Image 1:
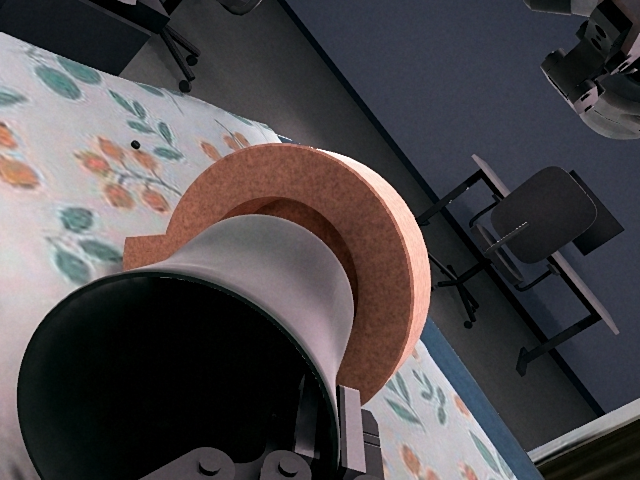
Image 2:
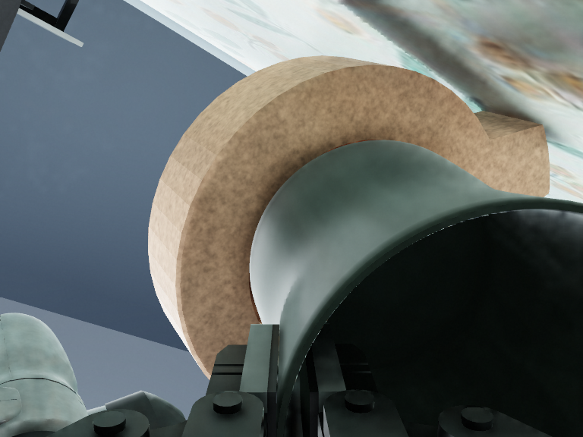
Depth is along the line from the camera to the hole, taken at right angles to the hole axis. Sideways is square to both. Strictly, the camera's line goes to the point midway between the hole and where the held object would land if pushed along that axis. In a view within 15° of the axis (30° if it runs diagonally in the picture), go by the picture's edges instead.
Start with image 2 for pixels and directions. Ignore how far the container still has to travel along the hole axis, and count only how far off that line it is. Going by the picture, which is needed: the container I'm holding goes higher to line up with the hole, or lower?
lower
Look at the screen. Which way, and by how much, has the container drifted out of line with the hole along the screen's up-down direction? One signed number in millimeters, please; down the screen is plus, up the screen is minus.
-1.2 mm
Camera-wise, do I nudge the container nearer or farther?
farther
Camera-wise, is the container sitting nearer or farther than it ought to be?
nearer
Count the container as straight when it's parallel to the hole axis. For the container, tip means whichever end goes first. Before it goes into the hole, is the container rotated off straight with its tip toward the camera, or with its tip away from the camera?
It's rotated with its tip away from the camera.
